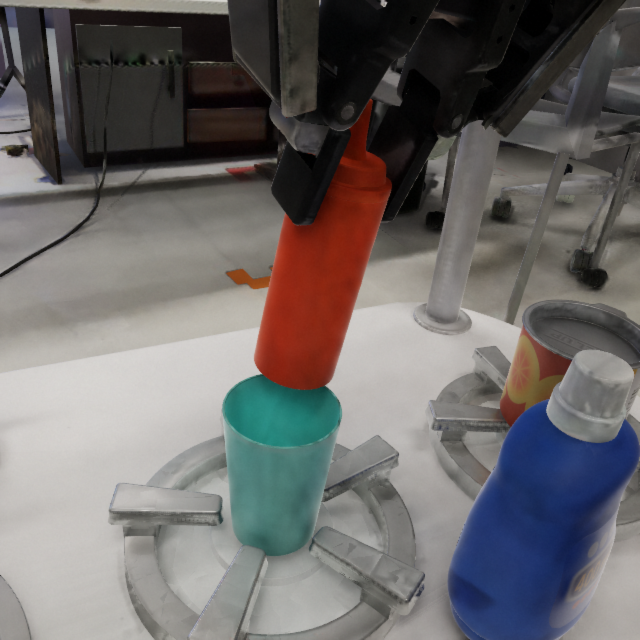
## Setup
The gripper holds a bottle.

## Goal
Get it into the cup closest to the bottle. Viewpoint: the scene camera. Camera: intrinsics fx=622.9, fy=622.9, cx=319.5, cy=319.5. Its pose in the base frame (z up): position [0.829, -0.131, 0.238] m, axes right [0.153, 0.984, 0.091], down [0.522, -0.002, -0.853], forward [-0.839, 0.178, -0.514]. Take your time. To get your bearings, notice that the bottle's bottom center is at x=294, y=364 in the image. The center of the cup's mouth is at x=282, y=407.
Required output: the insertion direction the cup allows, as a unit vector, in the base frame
[0.00, 0.00, -1.00]

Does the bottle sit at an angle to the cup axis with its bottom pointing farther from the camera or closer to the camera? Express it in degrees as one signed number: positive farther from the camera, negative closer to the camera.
0

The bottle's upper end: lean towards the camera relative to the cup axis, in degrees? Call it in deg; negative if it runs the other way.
0

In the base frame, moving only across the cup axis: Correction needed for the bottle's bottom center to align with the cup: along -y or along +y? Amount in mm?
6.5 mm -y

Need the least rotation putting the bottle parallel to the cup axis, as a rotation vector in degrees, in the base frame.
[8, -1, 0]

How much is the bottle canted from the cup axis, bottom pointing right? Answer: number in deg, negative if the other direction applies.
-8

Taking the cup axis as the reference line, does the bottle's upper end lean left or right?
Right

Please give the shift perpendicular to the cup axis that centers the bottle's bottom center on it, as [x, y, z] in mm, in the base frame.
[20.2, -6.5, 0.0]

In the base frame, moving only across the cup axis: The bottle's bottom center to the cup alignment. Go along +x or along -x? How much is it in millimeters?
20.2 mm +x

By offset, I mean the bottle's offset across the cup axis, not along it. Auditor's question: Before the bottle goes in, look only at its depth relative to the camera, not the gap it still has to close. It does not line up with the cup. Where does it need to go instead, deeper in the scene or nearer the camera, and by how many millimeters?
Nearer the camera, 21.0 mm

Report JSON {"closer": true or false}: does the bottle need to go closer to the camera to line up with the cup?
{"closer": true}

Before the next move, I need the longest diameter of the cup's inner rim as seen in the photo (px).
115

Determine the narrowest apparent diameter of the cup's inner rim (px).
73

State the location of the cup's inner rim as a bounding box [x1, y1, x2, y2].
[225, 373, 339, 446]

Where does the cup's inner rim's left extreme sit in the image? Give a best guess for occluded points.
x=225, y=402

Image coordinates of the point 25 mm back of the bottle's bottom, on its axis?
x=307, y=314

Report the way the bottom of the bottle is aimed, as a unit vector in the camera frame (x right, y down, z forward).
[-0.23, 0.83, 0.50]

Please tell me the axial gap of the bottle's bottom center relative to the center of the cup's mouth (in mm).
6.5

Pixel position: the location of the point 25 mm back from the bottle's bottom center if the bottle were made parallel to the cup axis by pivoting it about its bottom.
x=298, y=313

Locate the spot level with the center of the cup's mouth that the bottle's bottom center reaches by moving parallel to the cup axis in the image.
x=293, y=376
